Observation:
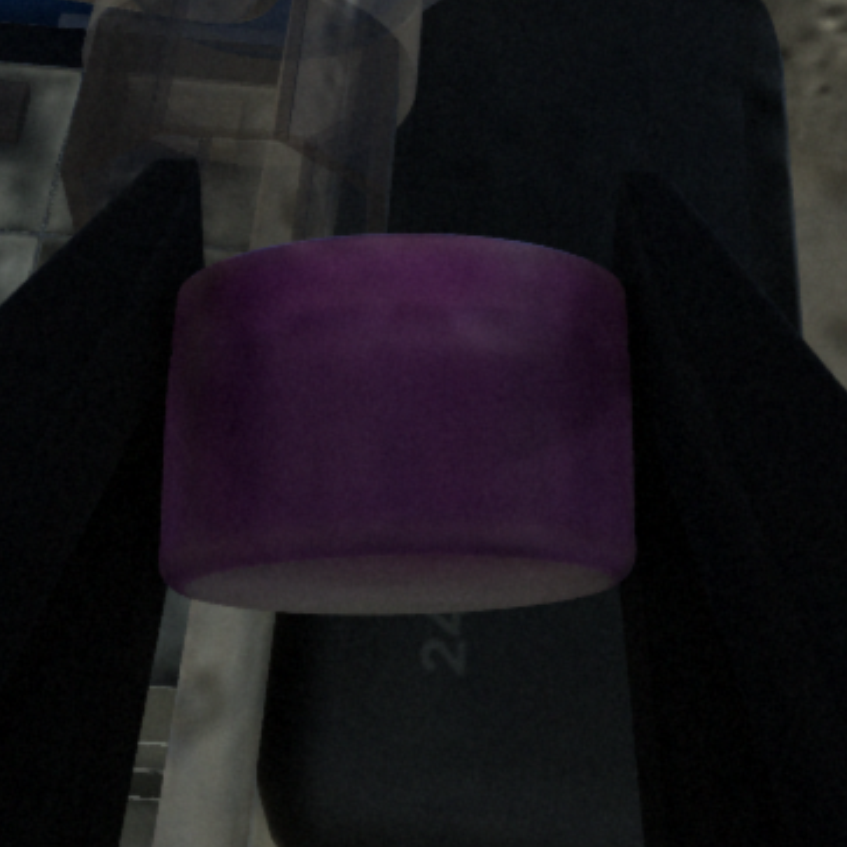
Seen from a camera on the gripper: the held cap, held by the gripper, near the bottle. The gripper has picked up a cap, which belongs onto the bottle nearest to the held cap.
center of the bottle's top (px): (227, 214)
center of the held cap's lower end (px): (402, 301)
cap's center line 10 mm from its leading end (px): (400, 463)
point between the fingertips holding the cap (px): (409, 232)
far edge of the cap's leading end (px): (382, 358)
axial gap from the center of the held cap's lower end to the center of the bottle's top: 8 mm
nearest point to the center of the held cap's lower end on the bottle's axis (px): (208, 323)
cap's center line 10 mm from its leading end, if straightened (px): (390, 453)
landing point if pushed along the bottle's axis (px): (410, 190)
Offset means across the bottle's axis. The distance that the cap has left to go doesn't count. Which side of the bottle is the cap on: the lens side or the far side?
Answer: the lens side
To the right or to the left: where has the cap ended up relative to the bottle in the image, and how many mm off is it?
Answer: To the right, 13 mm
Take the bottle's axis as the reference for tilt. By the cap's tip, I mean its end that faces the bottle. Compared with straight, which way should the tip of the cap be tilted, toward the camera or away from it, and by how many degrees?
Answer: Away from the camera, 11°
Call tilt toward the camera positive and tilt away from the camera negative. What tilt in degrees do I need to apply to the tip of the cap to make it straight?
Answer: -11°
